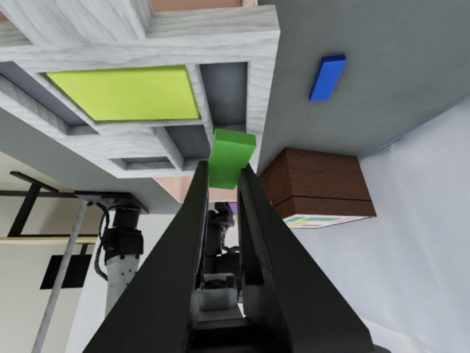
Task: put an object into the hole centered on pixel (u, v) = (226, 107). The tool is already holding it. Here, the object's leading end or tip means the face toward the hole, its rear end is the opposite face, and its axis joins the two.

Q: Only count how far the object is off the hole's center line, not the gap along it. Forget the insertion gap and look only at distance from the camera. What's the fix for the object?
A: Move it toward the camera.
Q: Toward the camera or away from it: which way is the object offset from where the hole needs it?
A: Away
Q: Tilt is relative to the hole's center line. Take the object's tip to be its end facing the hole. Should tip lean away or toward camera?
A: toward
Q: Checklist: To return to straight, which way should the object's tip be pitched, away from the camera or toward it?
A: The tip should be pitched 8° toward the camera.
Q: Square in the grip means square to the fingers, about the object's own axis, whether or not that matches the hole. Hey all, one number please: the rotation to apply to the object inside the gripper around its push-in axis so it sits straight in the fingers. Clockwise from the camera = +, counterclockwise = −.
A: -7°
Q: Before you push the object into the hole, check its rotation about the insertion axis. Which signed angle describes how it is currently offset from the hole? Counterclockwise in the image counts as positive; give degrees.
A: -16°
